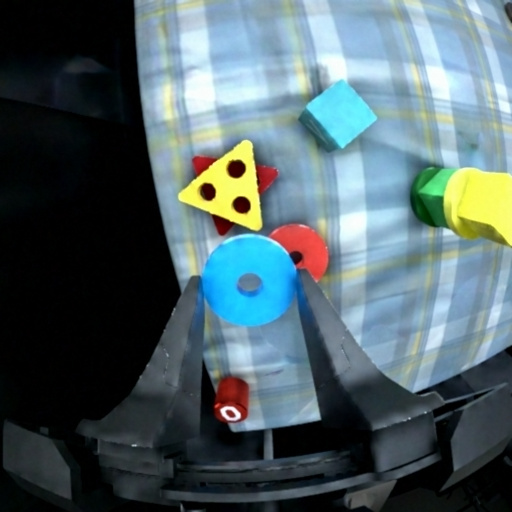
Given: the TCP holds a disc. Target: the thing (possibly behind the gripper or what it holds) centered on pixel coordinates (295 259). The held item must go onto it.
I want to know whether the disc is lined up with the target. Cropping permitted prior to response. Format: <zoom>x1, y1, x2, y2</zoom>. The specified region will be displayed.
<zoom>140, 130, 390, 380</zoom>
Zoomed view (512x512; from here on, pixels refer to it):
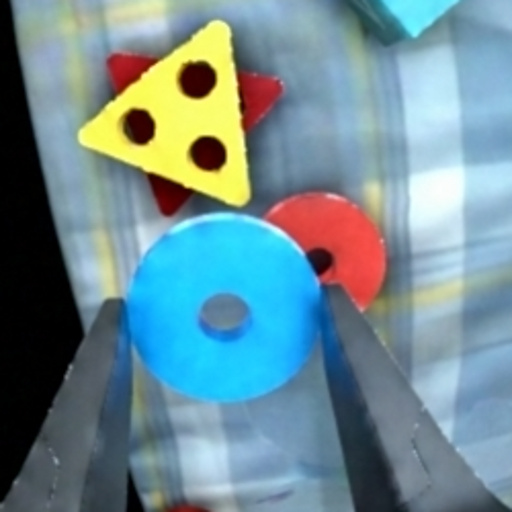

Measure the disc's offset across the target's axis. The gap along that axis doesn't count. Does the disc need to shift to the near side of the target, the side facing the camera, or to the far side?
far

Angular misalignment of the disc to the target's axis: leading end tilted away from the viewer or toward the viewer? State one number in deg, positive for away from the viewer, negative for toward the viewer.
-1

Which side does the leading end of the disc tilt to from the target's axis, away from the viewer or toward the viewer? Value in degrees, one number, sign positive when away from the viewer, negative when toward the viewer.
-1

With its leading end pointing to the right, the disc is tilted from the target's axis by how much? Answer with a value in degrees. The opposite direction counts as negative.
-3
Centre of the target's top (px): (317, 265)
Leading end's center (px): (224, 305)
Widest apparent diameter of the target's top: 139 px
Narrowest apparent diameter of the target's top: 131 px
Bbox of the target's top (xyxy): [248, 197, 385, 328]
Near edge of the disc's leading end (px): (204, 214)
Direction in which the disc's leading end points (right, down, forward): [-0.05, -0.28, 0.96]
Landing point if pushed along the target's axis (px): (229, 255)
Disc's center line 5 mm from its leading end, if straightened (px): (223, 313)
